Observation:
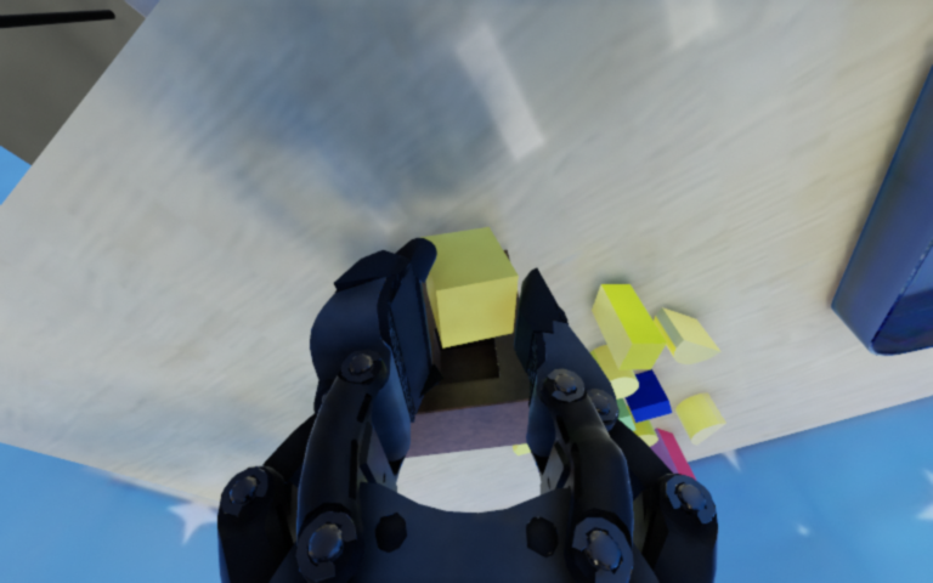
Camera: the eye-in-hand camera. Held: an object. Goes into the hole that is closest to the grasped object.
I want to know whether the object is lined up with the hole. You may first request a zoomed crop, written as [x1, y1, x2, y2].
[380, 210, 610, 440]
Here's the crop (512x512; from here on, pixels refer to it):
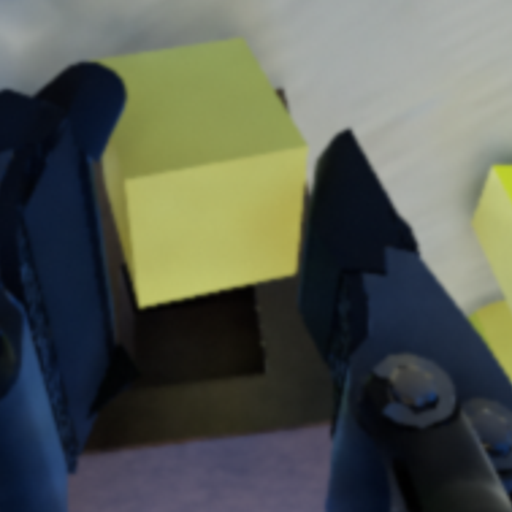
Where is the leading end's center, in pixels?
(194, 226)
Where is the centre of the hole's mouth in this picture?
(187, 314)
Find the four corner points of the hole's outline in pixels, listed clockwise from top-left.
(119, 264), (248, 247), (267, 373), (116, 392)
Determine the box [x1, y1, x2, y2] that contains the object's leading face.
[105, 158, 296, 308]
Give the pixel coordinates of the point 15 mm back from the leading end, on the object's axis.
(193, 163)
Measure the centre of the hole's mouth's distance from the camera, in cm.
15.9 cm
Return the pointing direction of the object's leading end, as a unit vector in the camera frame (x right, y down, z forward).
[0.02, 0.74, 0.67]
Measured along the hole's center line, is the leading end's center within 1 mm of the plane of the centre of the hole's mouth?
No
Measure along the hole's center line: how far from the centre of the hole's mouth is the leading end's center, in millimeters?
24 mm
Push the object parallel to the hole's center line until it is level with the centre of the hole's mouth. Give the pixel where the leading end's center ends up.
(210, 310)
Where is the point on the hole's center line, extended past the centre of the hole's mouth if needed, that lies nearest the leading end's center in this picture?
(169, 230)
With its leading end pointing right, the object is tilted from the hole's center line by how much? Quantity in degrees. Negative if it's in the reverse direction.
-7
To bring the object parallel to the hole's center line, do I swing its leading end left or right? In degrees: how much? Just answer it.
7 degrees right
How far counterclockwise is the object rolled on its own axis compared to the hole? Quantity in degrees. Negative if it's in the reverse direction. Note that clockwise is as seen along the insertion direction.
+12
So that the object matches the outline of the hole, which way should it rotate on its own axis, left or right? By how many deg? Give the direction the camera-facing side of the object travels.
12 degrees left
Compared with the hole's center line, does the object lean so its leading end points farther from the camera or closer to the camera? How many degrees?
2 degrees farther
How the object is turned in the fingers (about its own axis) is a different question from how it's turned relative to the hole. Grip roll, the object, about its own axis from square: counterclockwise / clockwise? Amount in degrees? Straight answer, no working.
17 degrees counterclockwise
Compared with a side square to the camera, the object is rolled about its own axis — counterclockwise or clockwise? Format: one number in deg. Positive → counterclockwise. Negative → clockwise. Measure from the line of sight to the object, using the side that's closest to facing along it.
+14
